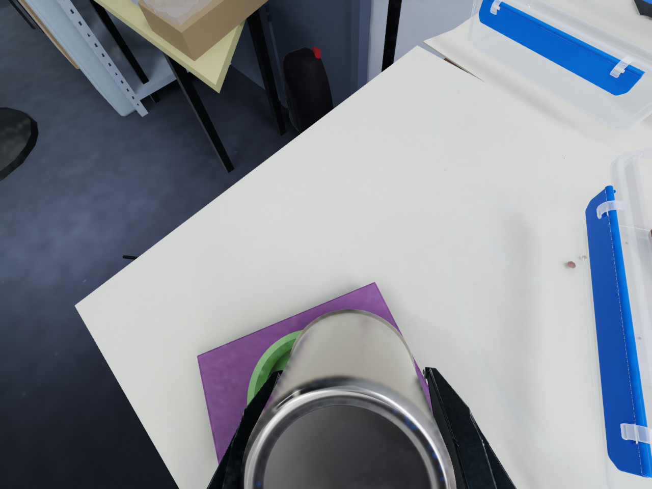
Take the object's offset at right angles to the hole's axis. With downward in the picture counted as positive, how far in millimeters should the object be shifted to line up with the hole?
+8.4 mm
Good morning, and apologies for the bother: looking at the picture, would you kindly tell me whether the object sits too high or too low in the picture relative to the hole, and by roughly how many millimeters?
Too high, by 8.4 mm
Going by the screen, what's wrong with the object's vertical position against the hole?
It's high
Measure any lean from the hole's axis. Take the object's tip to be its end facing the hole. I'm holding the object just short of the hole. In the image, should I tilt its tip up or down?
Down
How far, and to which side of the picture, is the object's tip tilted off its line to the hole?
2.1° to the right
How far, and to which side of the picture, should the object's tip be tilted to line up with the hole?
2.1° to the left
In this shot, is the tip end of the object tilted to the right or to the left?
It's tilted to the right.
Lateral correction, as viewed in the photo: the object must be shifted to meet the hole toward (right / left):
Left
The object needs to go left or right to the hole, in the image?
Left
